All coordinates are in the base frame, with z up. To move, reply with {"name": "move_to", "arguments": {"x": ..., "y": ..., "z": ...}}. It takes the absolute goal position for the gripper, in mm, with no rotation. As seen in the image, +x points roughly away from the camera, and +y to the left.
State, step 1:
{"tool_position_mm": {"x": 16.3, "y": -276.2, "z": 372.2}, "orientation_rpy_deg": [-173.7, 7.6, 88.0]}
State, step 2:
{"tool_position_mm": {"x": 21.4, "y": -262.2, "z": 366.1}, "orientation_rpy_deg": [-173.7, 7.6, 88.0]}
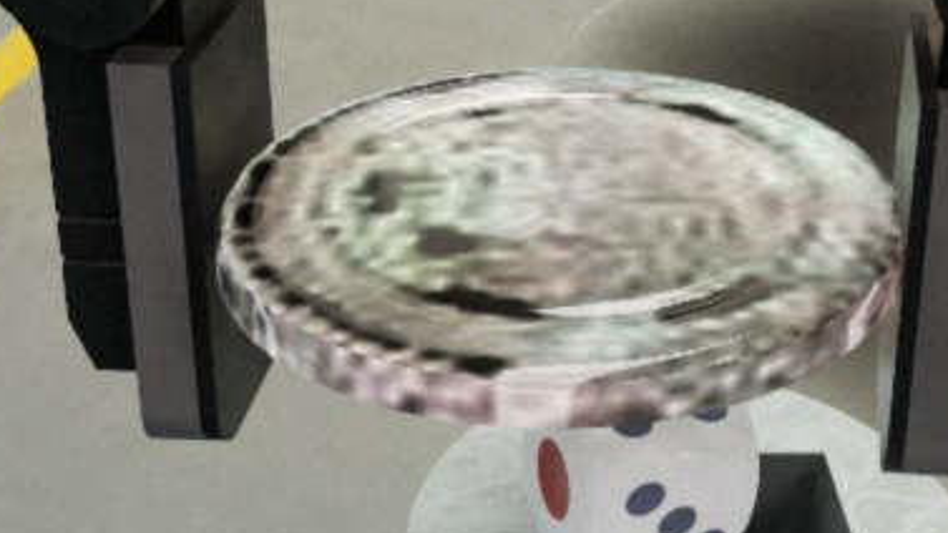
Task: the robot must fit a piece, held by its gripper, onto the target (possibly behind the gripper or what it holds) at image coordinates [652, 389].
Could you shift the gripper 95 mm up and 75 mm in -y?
{"name": "move_to", "arguments": {"x": 21.4, "y": -337.2, "z": 461.1}}
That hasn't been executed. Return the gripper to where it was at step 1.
{"name": "move_to", "arguments": {"x": 16.3, "y": -276.2, "z": 372.2}}
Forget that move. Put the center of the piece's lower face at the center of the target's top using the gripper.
{"name": "move_to", "arguments": {"x": 20.8, "y": -272.0, "z": 351.1}}
